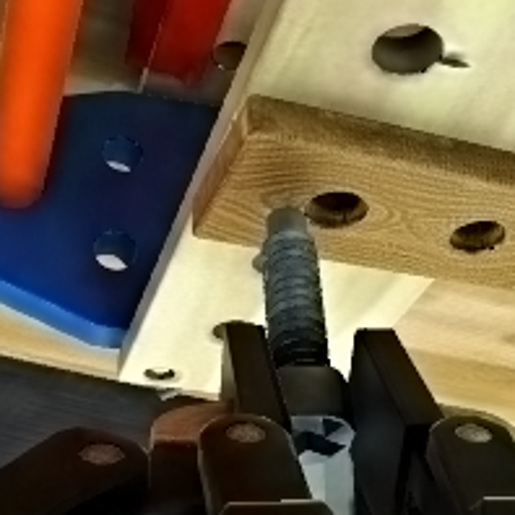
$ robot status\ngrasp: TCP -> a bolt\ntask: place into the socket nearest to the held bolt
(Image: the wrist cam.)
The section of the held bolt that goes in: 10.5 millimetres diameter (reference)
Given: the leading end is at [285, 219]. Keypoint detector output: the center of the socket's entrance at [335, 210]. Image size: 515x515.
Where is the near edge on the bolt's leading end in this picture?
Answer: [284, 205]

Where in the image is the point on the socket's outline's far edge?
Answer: [336, 227]

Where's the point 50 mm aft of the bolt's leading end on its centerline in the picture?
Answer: [304, 430]

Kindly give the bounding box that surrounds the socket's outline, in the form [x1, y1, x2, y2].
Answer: [304, 193, 365, 227]

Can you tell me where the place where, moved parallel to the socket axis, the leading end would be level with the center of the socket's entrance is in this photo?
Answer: [284, 194]

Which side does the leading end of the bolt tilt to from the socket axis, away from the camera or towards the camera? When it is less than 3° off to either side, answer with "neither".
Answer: away

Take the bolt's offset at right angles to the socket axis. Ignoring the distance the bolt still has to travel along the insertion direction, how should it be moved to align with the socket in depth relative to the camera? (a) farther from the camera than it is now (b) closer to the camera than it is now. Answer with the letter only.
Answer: a

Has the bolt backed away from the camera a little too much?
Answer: No
